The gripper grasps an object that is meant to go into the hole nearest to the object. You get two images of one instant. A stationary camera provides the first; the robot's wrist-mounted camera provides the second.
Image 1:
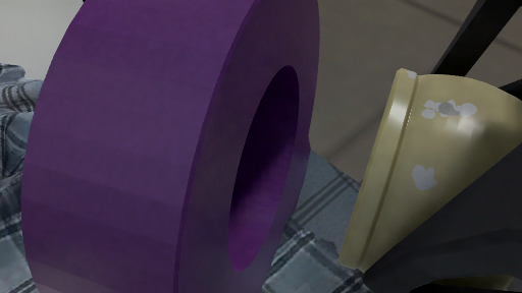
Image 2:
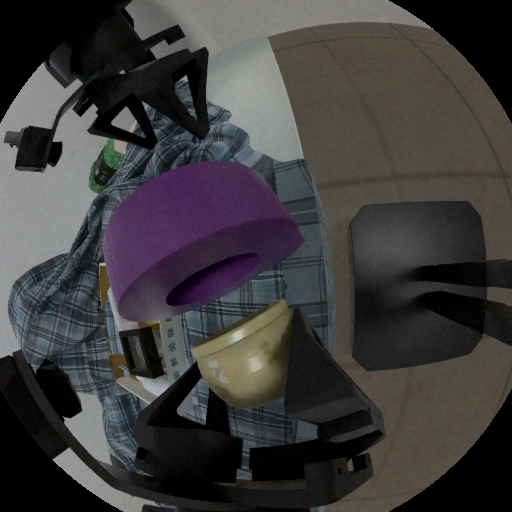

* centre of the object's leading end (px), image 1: [366, 166]
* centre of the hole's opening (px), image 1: [269, 168]
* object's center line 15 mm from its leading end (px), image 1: [409, 179]
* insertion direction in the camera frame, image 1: [-0.94, -0.23, 0.26]
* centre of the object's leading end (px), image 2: [237, 323]
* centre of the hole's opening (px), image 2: [214, 282]
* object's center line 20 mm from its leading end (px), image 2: [251, 349]
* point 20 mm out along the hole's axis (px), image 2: [226, 306]
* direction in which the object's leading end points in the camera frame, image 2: [-0.49, -0.85, 0.20]
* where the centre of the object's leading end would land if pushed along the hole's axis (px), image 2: [213, 279]
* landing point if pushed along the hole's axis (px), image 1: [273, 143]
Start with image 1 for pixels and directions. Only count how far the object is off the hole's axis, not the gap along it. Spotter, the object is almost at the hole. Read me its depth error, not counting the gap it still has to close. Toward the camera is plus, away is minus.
+3 mm
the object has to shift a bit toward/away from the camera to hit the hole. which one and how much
away, 3 mm
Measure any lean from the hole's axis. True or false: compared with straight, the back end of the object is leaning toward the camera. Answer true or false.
false
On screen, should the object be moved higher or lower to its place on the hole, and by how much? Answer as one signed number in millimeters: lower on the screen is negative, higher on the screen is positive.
-10 mm
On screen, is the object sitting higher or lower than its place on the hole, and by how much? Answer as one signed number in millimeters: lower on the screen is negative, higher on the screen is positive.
+10 mm
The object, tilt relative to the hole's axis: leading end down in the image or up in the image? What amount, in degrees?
up, 3°
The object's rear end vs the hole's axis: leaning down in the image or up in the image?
down
